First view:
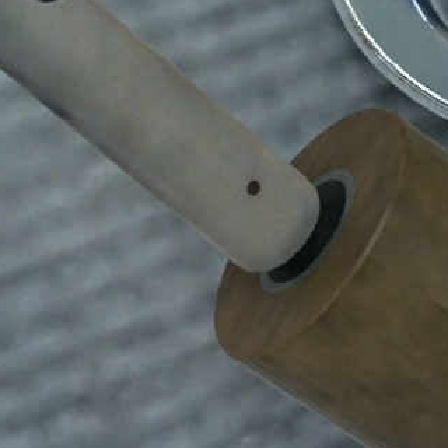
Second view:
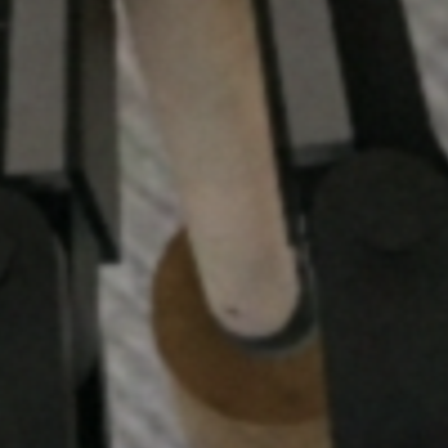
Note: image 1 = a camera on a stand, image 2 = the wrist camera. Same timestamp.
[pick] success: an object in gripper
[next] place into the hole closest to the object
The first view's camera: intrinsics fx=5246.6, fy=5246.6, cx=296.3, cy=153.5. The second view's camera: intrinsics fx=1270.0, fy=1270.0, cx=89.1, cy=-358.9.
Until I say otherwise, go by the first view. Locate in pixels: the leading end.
(286, 233)
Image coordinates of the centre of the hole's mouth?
(306, 231)
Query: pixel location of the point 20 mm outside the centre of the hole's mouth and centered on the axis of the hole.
(197, 157)
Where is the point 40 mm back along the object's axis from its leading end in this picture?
(91, 70)
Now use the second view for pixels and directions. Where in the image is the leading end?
(253, 292)
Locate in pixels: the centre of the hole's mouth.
(269, 298)
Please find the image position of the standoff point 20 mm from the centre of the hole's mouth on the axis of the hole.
(258, 236)
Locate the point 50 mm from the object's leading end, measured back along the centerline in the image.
(225, 167)
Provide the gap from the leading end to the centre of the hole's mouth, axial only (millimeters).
3 mm
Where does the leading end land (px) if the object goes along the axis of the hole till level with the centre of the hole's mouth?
(254, 301)
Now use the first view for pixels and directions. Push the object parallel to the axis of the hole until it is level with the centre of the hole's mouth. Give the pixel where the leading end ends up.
(303, 245)
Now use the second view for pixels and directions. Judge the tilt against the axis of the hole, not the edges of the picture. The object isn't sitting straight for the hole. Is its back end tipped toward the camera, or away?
Toward
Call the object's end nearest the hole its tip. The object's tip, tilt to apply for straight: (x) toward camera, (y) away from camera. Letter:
x
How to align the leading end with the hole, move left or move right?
right
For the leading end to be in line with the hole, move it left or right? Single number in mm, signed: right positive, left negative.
3
